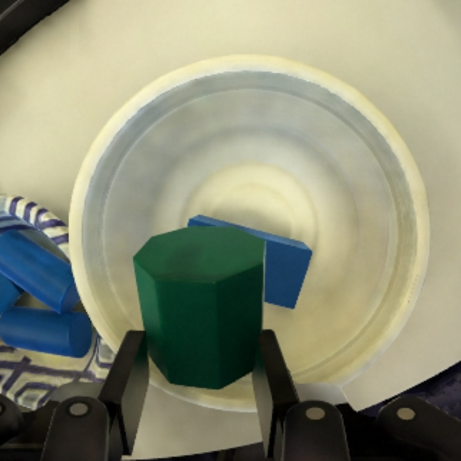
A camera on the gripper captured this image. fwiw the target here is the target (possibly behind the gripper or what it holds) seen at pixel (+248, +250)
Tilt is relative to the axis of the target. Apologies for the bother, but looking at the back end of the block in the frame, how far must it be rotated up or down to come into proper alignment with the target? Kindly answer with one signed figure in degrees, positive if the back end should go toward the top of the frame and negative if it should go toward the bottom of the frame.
+14°
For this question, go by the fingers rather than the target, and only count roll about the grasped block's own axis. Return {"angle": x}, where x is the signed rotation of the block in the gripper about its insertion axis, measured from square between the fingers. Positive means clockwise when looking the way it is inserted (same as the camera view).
{"angle": -3}
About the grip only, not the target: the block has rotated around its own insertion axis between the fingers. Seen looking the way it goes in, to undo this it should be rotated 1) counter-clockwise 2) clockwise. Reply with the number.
2
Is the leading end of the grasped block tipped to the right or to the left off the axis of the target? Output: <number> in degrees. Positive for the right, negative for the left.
3
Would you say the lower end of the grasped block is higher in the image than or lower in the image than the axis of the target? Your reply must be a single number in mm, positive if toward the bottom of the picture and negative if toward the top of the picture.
8.6
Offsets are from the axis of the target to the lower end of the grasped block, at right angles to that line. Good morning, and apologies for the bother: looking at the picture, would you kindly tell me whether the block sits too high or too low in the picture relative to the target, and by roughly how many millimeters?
Too low, by 8.6 mm
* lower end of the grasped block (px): (214, 274)
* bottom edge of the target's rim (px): (241, 400)
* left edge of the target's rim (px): (82, 242)
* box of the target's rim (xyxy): [83, 72, 416, 399]
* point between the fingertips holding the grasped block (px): (200, 356)
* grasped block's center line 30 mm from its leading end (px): (196, 322)
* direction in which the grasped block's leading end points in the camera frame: [0.23, -0.25, 0.94]
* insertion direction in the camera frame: [0.17, -0.01, 0.98]
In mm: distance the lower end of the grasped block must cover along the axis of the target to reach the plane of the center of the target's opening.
Hard to tell when looking along the axis: probably 2 to 16 mm. A look from the side would help.
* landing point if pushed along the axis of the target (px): (216, 271)
